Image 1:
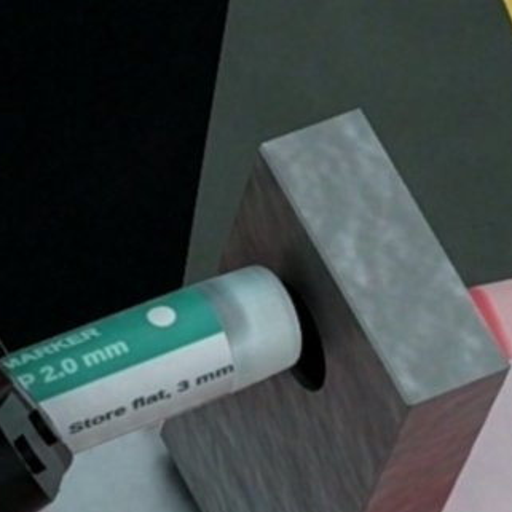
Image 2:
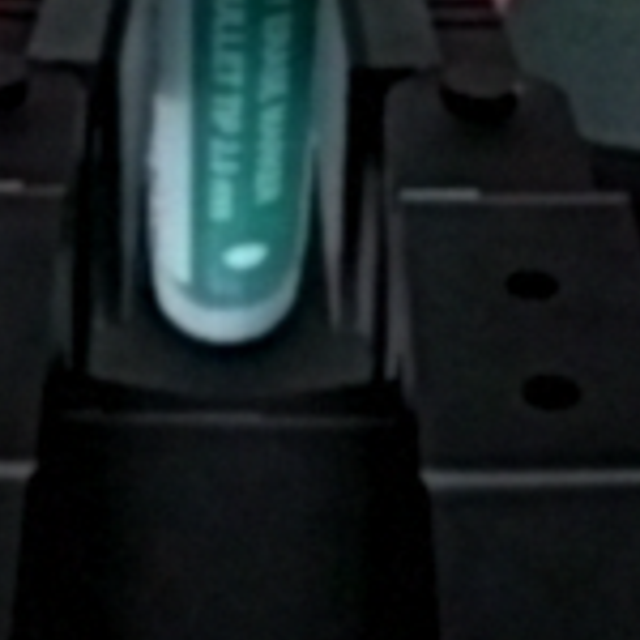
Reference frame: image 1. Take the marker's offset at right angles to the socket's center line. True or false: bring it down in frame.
True
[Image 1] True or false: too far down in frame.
False
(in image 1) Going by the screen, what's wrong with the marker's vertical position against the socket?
It's high
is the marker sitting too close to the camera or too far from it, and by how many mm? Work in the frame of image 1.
too close to the camera, 3.2 mm
